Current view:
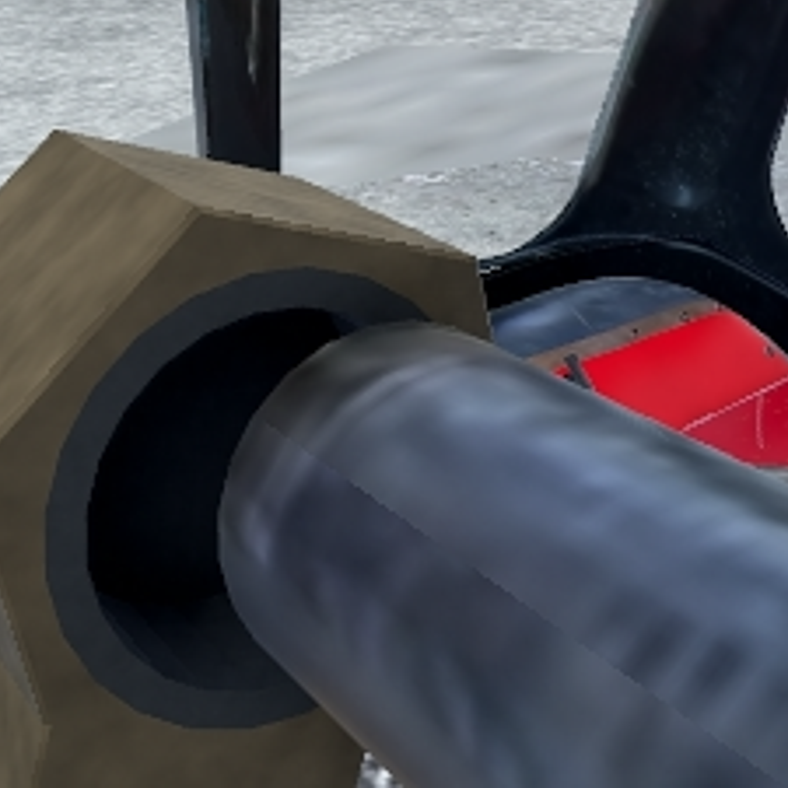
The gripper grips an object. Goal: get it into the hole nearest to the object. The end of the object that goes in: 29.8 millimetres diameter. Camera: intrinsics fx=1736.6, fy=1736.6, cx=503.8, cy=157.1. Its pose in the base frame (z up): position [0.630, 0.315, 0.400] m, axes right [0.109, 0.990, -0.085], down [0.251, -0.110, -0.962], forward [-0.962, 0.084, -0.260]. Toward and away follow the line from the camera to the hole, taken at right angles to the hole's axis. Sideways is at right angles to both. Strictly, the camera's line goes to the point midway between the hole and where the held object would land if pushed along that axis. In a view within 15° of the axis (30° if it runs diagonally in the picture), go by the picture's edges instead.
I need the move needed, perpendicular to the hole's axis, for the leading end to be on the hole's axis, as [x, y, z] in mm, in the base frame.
[3.9, -8.1, 2.6]
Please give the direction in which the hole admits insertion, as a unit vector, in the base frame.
[-0.90, -0.43, 0.00]
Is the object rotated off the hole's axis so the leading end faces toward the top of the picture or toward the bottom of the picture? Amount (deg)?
down, 1 degree
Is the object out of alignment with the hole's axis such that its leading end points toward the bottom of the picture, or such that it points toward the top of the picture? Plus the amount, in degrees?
down, 1 degree
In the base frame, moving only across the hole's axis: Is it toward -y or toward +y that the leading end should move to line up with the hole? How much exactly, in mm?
-y, 8.1 mm
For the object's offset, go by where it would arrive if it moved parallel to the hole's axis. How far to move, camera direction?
7.7 mm toward the camera.
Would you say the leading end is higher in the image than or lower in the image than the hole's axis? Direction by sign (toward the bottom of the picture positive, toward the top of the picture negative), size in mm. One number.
-5.3
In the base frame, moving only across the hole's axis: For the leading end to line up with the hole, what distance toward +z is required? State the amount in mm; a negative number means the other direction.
2.6
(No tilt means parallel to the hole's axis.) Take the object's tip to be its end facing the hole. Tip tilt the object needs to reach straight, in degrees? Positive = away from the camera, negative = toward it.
-2°
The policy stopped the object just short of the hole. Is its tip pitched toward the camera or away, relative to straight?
Its tip is pitched away from the camera.
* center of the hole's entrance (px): (278, 501)
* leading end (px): (390, 502)
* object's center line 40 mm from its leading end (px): (686, 705)
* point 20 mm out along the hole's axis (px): (399, 602)
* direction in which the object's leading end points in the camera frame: [-0.51, -0.14, 0.85]
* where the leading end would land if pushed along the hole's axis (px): (383, 497)
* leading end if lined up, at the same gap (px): (284, 507)
